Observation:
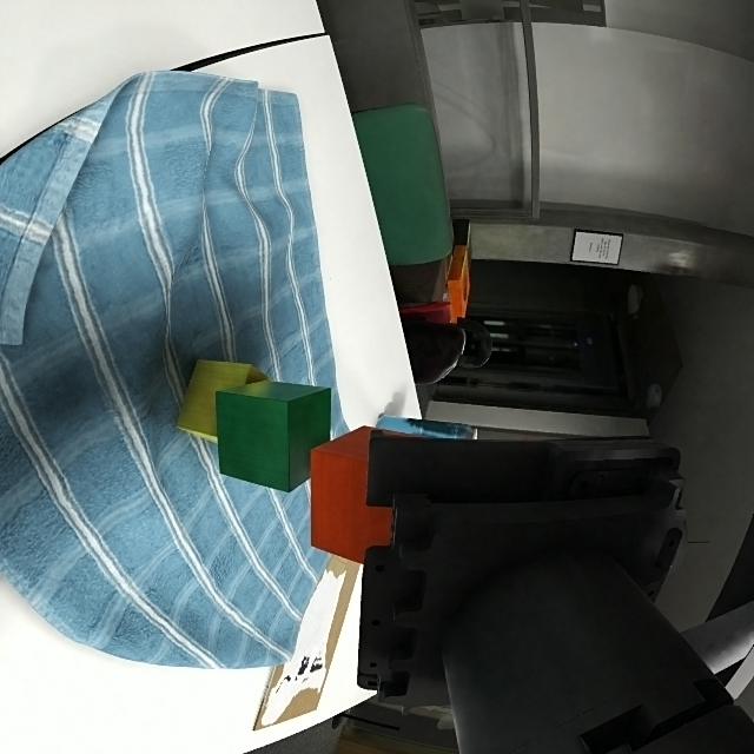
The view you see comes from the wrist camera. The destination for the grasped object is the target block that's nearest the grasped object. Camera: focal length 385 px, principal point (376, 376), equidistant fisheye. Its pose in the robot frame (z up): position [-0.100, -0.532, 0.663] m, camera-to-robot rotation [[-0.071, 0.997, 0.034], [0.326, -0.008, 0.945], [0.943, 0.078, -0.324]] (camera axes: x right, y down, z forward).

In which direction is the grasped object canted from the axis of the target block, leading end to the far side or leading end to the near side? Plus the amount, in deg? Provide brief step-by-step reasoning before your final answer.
If it were straight, the grasped object would be seen about 67° from end-on
It's seen about 63° from end-on
Its rear end leans 67 - 63 = 4° to the near side, so its leading end points to the far side
So: far side, 4 degrees
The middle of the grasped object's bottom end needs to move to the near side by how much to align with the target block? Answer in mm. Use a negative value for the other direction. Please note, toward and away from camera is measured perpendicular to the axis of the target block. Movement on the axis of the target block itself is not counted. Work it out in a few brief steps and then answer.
Leading end at (337, 482), target block at (312, 437)
Gap along the axis ≈ 26.0 mm
Pushed straight on, it lands at (293, 473)
Its miss has a component of 11.9 px to the near side
Scale that way ≈ 0.87 px/mm
Offset = 11.9 / 0.87 = 13.7 mm
So: -13.7
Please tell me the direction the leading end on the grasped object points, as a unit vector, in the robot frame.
[-0.04, 0.10, -0.99]
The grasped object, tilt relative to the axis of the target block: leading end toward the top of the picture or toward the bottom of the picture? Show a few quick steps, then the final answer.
Leading end at (337, 482)
10 mm back along its center line: (355, 487)
If it were straight, that would be at (356, 486)
The difference has a component of 1.2 px toward the bottom of the picture
At about 2.01 px/mm, that's 1.2 / 2.01 = 0.6 mm
Its rear end leans asin(0.6 / 10) = 3° that way, so its leading end points toward the top of the picture
So: up
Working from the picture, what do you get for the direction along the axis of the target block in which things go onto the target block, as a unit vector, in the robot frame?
[0.00, 0.00, -1.00]
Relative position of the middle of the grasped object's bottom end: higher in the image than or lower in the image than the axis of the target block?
lower
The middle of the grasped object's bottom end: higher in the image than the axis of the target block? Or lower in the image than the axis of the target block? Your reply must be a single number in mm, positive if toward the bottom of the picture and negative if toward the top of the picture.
21.6
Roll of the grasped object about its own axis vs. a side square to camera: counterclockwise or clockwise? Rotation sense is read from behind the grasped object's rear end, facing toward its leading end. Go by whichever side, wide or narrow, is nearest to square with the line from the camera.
counterclockwise
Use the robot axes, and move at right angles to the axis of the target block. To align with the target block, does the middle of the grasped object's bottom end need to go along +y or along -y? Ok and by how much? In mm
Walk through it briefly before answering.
Move toward the bottom of the picture ≈ -21.6 mm, along [0.96, -0.28, 0.00]
Move to the far side ≈ 13.7 mm, along [0.28, 0.96, 0.00]
y: -21.6 × -0.28 + 13.7 × 0.96 = 19.2 mm
So: +y, 19.2 mm
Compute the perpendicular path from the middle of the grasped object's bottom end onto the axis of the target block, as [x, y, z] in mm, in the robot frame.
[-16.9, 19.2, 0.0]
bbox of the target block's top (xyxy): [287, 387, 332, 494]
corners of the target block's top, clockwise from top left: (287, 401), (332, 387), (331, 464), (289, 494)
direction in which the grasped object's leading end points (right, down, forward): [-0.90, -0.11, 0.42]
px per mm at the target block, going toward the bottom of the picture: 1.8
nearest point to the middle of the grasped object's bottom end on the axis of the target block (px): (354, 443)
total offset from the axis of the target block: 25.6 mm
